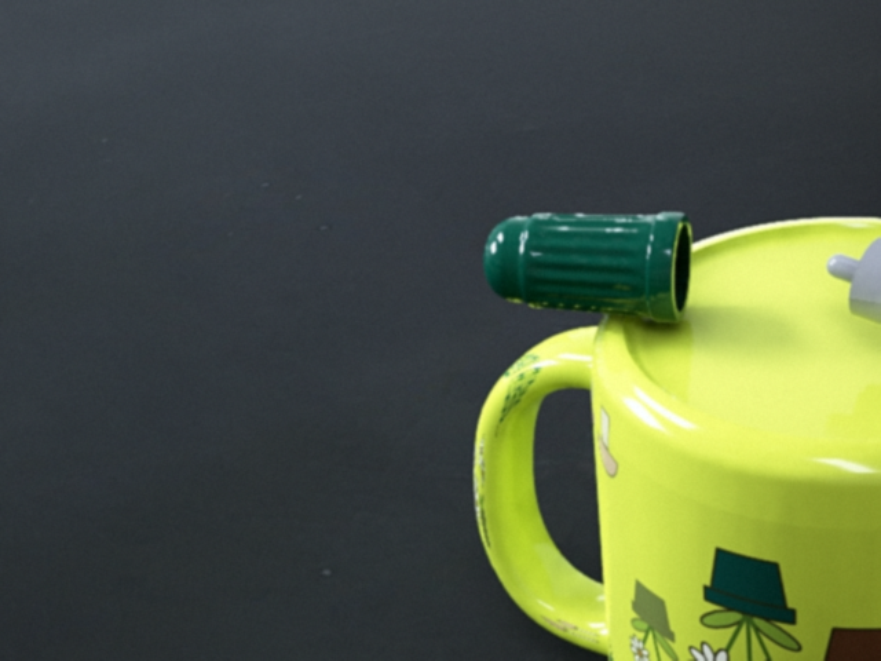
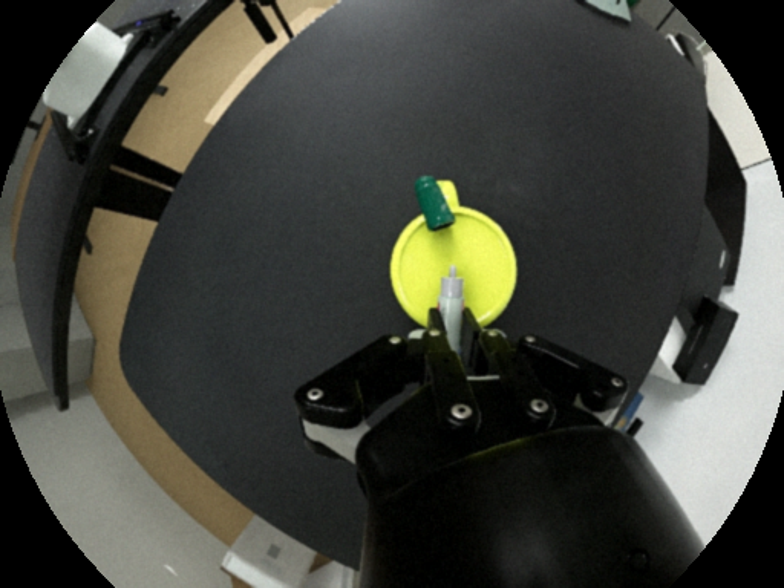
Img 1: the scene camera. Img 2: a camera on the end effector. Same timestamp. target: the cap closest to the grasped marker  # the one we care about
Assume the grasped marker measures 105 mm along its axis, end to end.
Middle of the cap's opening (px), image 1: [682, 268]
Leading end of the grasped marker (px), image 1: [827, 262]
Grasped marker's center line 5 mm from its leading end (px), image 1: [855, 272]
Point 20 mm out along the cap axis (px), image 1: [801, 274]
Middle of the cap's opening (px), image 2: [442, 226]
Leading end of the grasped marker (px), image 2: [453, 265]
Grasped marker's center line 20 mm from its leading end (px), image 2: [451, 298]
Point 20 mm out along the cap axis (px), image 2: [454, 257]
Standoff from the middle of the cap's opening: 25 mm
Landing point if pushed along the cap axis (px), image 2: [438, 227]
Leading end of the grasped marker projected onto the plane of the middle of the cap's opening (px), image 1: [678, 255]

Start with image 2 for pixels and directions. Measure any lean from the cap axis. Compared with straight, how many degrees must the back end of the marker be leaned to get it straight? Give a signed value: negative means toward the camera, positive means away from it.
-2°

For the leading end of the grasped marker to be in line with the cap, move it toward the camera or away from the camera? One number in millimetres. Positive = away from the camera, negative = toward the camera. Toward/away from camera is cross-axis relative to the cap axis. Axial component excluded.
4

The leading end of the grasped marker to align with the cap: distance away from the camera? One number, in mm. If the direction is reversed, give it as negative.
4

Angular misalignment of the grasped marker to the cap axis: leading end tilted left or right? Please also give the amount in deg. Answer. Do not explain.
23° right

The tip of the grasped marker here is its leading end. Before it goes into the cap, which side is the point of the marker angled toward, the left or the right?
It's angled toward the right.

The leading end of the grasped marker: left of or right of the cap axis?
Left

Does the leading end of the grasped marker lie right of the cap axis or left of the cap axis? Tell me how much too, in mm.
2 mm left
